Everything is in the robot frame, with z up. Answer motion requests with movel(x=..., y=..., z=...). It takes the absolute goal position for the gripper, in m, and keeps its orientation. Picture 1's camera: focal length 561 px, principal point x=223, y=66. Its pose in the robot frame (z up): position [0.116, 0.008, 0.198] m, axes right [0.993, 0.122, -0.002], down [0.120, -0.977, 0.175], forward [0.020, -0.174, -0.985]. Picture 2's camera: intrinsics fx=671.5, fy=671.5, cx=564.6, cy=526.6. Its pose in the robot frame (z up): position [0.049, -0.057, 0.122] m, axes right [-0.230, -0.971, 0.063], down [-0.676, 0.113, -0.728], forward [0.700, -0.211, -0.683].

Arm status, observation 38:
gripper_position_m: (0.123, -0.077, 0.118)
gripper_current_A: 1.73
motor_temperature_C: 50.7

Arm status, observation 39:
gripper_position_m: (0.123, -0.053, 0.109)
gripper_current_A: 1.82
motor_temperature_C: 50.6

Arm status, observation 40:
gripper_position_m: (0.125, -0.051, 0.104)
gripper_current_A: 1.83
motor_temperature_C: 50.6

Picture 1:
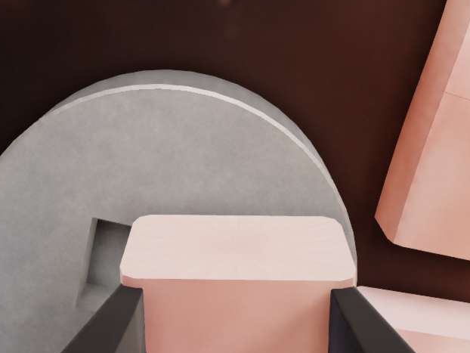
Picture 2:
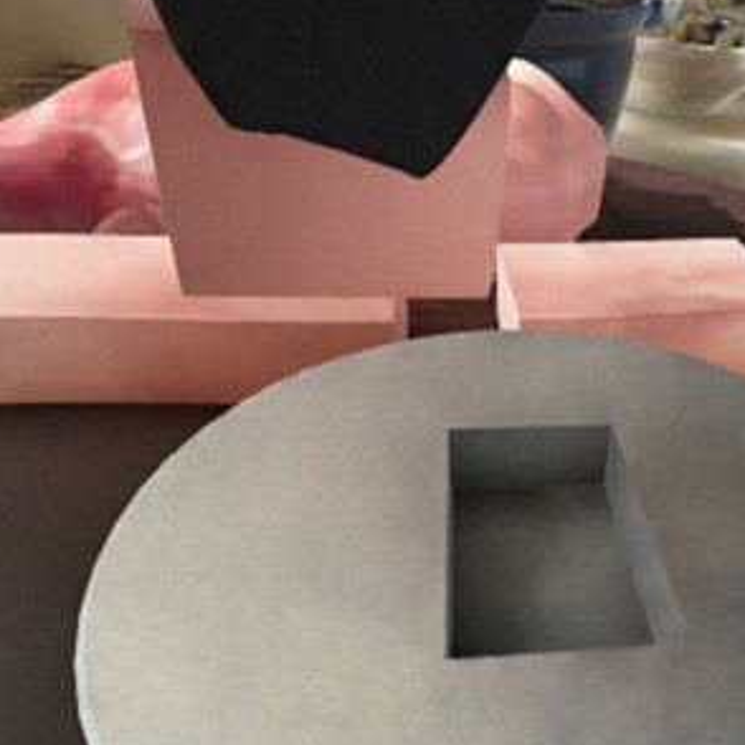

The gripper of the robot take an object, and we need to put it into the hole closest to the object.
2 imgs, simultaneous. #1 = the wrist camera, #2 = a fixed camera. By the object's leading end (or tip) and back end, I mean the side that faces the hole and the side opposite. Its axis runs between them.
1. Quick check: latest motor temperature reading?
50.6 C

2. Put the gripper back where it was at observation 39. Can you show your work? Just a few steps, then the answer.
Now at (0.125, -0.051, 0.104)
Move by (-0.002, -0.002, 0.005)
x: 0.125 - 0.002 = 0.123
y: -0.051 - 0.002 = -0.053
z: 0.104 + 0.005 = 0.109
Answer: movel(x=0.123, y=-0.053, z=0.109)
